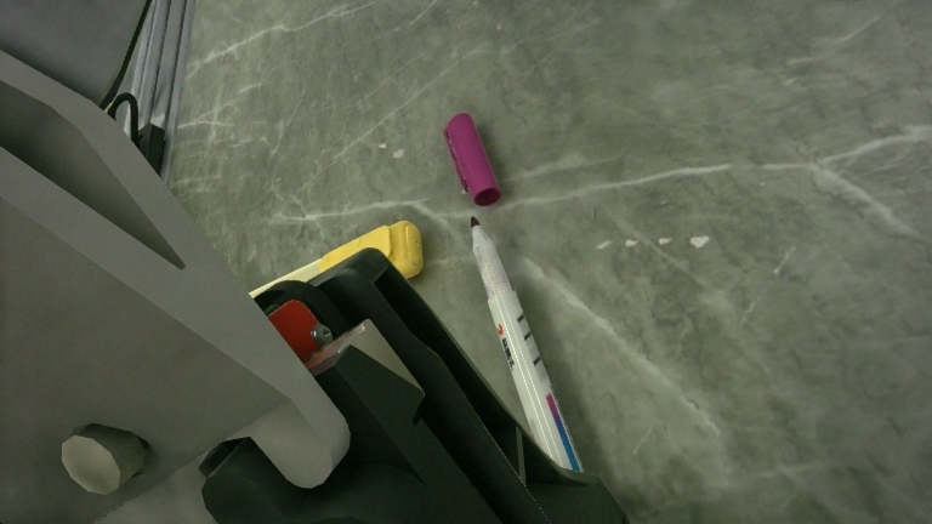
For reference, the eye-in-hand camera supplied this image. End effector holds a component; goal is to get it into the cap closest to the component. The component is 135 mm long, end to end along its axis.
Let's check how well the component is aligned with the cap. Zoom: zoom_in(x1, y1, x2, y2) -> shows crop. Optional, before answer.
zoom_in(400, 150, 540, 290)
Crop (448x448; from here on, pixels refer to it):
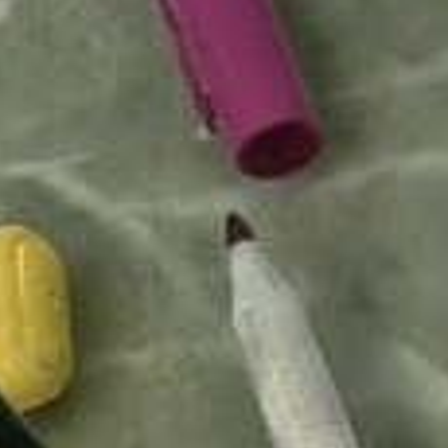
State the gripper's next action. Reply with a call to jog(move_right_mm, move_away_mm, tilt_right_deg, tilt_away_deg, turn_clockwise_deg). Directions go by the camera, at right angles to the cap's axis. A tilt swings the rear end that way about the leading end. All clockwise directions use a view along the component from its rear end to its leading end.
jog(7.8, 3.0, 0, -1, 0)
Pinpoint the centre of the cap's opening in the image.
(279, 151)
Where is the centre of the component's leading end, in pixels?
(230, 213)
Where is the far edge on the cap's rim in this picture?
(286, 173)
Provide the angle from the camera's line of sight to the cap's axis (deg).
53 degrees
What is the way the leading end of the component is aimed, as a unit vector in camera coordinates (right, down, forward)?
[-0.28, -0.82, 0.50]
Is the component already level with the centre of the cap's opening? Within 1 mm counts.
no
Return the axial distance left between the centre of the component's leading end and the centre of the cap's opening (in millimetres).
8.1 mm
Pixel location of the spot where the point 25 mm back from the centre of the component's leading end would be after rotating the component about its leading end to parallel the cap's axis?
(294, 392)
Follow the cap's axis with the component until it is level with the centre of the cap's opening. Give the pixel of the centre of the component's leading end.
(211, 160)
